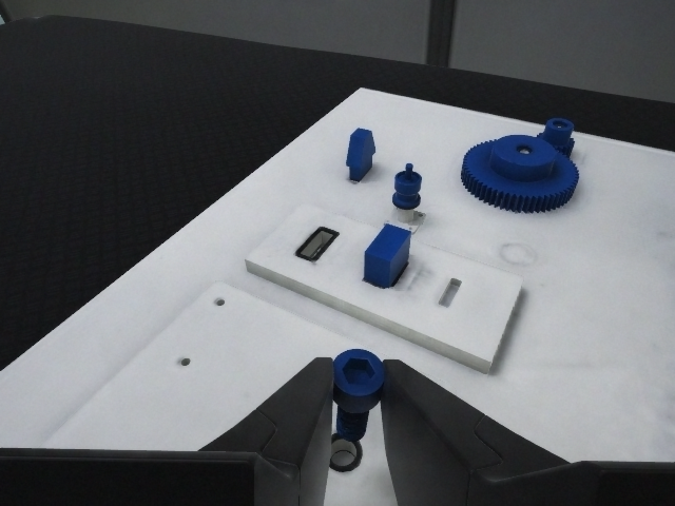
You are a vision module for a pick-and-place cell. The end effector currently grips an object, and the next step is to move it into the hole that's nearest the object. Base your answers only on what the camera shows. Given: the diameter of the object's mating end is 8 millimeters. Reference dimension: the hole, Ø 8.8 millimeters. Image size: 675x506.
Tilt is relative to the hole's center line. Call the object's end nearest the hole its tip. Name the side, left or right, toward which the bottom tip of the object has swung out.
left
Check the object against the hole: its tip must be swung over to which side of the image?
Right
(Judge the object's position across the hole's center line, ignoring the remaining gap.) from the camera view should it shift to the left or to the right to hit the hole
to the left
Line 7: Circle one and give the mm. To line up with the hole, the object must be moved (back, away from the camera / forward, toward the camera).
Back, away from the camera, 4.9 mm
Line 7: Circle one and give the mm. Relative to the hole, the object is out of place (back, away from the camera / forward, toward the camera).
Forward, toward the camera, 4.9 mm
